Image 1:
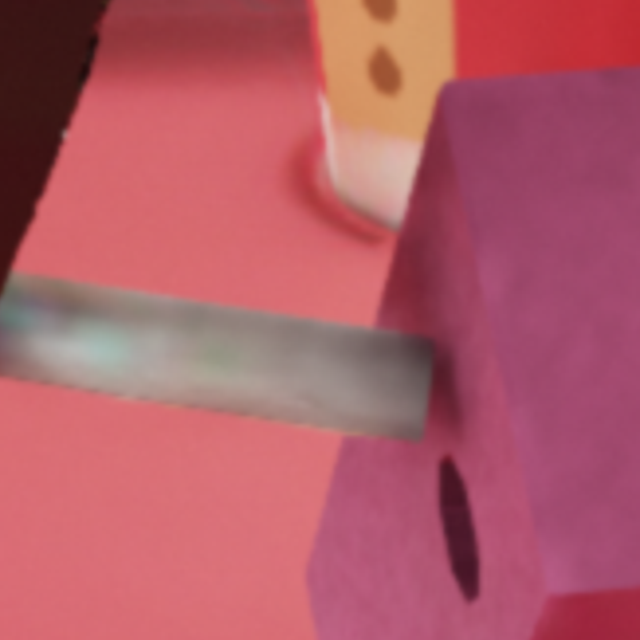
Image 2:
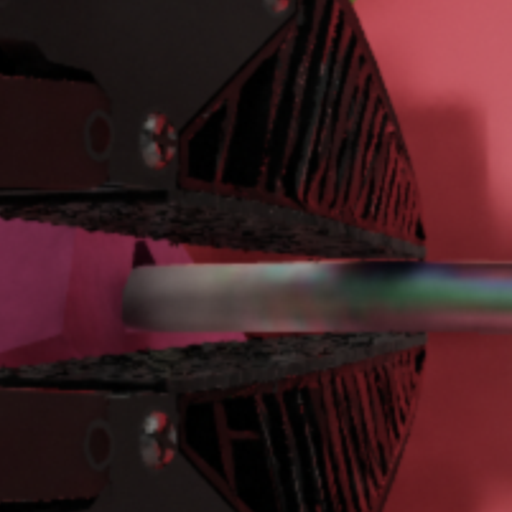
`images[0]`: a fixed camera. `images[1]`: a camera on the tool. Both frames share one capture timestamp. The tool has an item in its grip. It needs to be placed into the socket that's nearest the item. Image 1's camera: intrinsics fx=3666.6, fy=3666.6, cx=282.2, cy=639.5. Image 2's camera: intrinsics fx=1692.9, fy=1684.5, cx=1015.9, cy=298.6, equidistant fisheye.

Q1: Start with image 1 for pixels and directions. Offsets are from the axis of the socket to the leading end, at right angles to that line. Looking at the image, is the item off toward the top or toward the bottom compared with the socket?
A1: It's off toward the top of the image.
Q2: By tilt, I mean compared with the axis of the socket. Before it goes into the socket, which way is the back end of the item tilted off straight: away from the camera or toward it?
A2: The back end is tilted 9° away from the camera.
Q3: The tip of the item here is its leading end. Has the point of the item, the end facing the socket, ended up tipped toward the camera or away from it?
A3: Toward the camera
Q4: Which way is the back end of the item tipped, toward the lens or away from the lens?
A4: Away from the lens
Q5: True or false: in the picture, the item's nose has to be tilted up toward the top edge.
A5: True
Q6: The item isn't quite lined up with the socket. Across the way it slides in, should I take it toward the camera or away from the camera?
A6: away
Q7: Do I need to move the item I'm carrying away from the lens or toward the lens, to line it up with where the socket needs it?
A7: I need to move it away from the lens.
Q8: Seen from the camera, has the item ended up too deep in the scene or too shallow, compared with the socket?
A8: Too shallow
